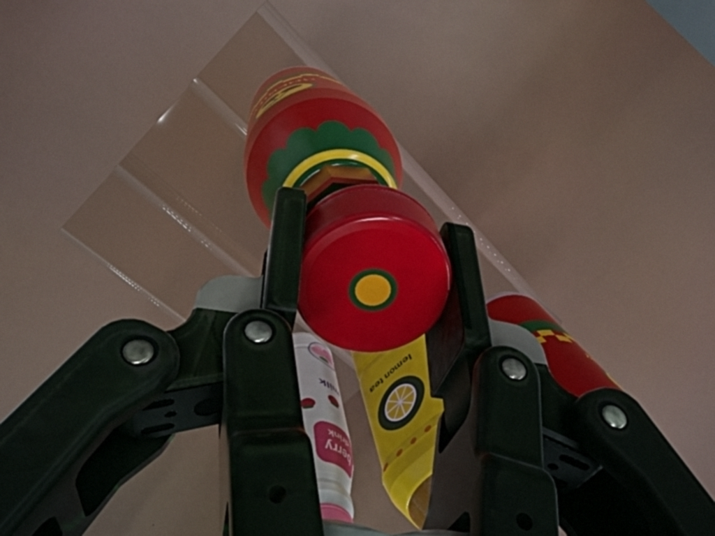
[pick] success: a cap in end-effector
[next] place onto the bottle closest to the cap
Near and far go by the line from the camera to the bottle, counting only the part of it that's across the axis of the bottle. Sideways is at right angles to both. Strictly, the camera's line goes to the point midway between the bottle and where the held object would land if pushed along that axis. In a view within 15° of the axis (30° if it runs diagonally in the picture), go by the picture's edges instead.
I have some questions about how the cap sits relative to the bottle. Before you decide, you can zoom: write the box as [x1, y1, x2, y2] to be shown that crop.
[240, 140, 490, 390]
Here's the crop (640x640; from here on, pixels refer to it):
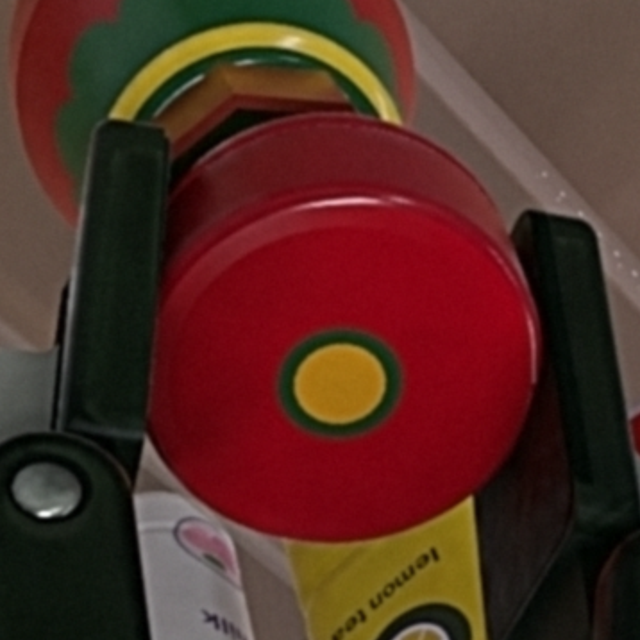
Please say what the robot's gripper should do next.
Swing the cap's rear end 7° right, pivoting on its leading end. Move the cap 2.4 mm left and 2.6 mm towards the camera. Then push it straight on.
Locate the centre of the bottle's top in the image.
(275, 233)
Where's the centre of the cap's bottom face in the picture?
(325, 286)
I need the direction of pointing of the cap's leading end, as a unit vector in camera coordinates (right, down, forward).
[-0.05, -0.46, 0.88]
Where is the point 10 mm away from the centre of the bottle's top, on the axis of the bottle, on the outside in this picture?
(289, 267)
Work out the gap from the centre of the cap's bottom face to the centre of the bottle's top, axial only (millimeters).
11.5 mm
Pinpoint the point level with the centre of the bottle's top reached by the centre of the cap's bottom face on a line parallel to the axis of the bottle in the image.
(306, 245)
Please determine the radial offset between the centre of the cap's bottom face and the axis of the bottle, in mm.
3.5 mm
